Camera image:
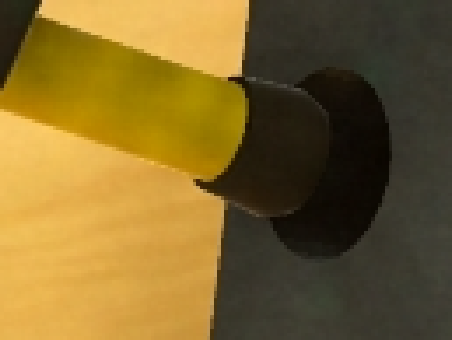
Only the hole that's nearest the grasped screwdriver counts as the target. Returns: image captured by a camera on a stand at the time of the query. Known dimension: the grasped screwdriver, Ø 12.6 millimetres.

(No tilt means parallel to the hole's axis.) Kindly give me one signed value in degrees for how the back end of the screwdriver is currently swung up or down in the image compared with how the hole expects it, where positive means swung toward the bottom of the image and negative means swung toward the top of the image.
-9°
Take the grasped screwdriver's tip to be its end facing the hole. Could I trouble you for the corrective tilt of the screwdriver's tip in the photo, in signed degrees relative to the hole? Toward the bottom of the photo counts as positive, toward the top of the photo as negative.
-9°
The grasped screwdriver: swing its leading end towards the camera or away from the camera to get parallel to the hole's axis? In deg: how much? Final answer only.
Away, 11°
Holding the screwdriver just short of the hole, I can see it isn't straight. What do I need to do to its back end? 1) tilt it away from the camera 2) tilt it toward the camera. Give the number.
2
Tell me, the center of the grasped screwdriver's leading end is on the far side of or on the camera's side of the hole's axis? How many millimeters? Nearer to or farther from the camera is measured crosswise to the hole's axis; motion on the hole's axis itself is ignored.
0 mm
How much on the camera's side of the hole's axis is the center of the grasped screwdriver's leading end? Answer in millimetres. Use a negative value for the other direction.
0
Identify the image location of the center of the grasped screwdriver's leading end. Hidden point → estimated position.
[298, 159]
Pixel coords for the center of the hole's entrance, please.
[325, 163]
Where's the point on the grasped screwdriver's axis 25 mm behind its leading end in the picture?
[70, 80]
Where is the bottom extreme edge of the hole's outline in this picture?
[310, 260]
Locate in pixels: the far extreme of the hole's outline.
[263, 154]
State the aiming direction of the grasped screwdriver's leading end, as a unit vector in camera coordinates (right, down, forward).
[0.82, 0.27, 0.50]
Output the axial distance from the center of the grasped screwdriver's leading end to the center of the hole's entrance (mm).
3 mm
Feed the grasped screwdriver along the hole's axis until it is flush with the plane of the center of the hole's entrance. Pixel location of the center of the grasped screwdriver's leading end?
[322, 162]
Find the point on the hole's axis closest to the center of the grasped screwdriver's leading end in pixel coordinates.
[301, 160]
